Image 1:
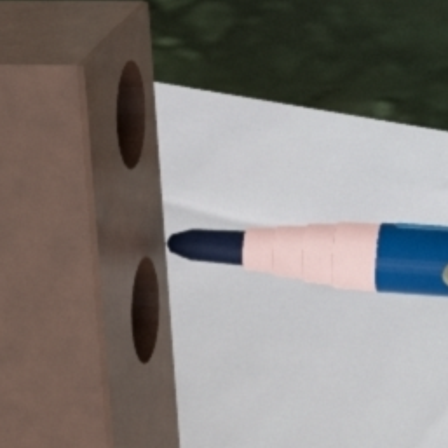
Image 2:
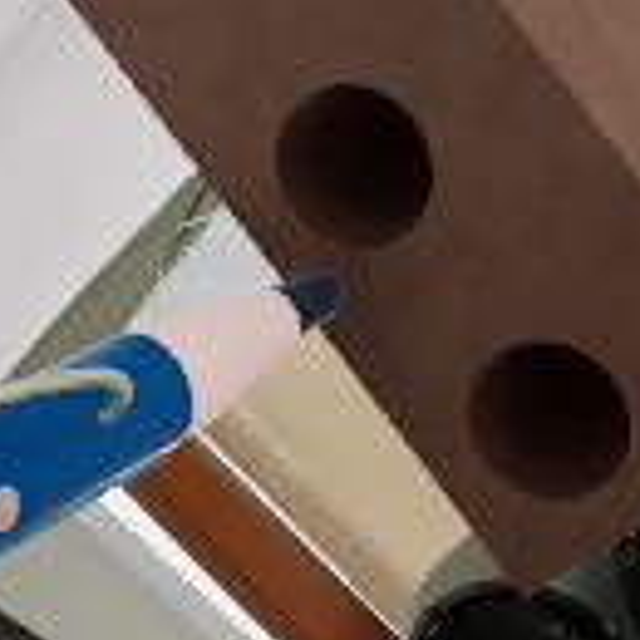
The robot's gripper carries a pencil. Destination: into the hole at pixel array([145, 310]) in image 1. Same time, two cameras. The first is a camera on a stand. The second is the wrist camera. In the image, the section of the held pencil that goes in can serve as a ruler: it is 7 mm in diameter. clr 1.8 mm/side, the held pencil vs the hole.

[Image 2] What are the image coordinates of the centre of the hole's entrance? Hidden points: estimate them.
[353, 167]
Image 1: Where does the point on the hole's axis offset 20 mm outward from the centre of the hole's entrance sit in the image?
[343, 313]
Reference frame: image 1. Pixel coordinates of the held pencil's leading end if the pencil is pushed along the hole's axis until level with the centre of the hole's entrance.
[155, 242]
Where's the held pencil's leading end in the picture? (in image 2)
[335, 285]
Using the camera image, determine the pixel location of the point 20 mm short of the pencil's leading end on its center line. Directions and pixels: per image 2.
[156, 384]
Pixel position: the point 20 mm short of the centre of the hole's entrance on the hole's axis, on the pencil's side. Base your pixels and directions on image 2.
[208, 260]
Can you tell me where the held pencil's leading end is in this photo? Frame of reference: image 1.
[166, 242]
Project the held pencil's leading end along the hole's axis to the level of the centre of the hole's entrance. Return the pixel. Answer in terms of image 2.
[342, 280]
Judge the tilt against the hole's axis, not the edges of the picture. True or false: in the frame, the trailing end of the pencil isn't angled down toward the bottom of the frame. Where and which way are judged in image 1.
False
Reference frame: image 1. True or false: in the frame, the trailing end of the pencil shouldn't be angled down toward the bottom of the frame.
True
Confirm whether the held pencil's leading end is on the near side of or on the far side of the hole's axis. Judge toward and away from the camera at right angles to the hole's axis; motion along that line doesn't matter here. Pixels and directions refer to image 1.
Far side
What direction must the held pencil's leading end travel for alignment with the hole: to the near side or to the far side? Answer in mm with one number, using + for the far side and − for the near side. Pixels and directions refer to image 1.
-3.5
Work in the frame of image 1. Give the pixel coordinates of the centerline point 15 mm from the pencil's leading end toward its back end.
[315, 253]
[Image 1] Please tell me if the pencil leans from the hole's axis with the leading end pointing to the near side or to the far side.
Near side
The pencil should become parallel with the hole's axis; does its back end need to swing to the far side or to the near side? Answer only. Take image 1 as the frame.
Near side
